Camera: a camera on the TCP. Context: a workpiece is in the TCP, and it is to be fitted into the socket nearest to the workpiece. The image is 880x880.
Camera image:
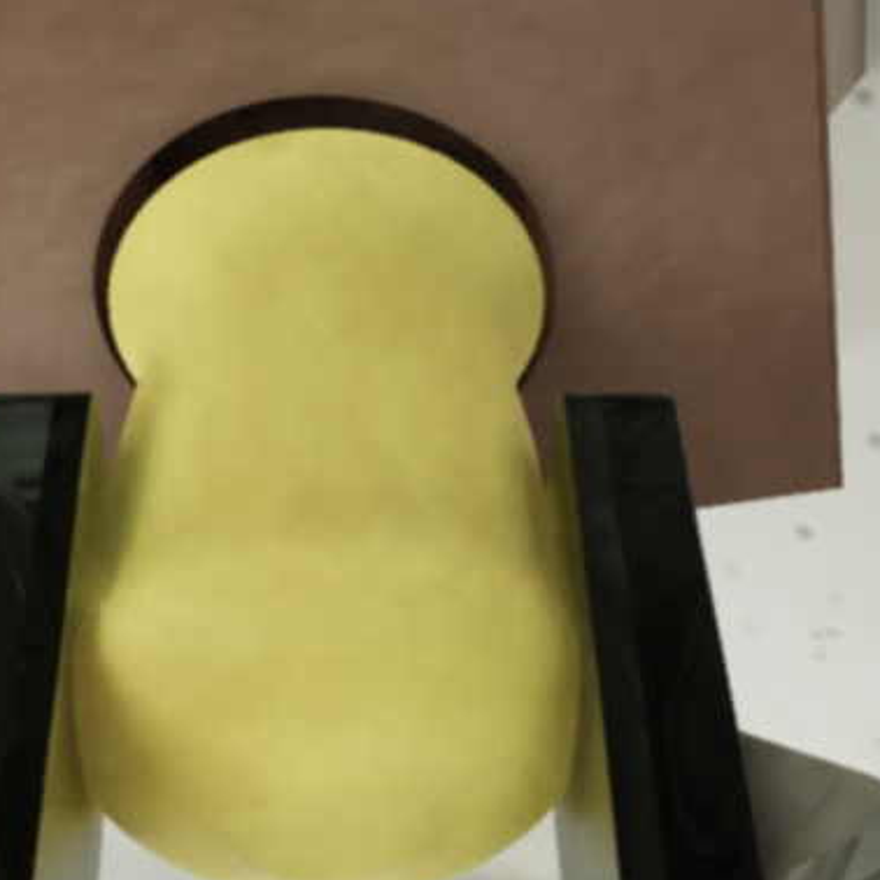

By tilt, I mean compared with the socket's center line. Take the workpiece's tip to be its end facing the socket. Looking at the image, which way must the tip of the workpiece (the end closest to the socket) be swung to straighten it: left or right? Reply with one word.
right
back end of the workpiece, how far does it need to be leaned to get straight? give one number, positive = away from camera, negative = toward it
-3°
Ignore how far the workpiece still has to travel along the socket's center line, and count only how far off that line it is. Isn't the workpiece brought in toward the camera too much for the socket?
Yes
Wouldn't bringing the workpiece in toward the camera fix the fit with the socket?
No
